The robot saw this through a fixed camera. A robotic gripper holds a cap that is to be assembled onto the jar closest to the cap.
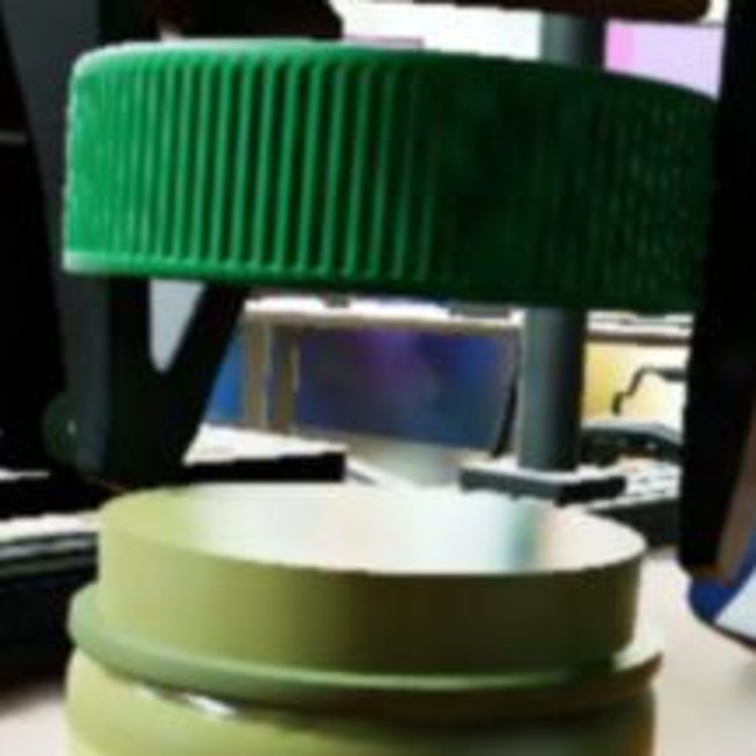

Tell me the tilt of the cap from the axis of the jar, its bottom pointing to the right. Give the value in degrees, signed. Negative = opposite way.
-1
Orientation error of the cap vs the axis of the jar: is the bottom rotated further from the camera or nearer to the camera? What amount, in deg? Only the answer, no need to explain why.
1 degree nearer
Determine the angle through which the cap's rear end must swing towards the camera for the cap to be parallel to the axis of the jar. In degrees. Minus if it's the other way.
+1
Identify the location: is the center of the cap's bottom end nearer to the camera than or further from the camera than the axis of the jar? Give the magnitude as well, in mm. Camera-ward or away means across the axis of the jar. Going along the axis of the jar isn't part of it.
Unclear from this view: probably between 4.0 mm nearer and 7.0 mm further. A closer look or another angle would help.
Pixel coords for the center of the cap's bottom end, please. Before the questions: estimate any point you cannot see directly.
(386, 293)
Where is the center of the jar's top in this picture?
(372, 521)
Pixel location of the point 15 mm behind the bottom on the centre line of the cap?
(398, 139)
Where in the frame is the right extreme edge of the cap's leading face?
(706, 316)
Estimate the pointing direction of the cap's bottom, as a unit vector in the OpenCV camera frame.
[-0.07, 0.95, 0.31]
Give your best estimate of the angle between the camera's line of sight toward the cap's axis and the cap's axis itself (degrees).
89
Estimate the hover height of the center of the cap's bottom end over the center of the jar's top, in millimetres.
24.0
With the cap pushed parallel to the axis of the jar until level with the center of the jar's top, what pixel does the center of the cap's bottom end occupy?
(372, 522)
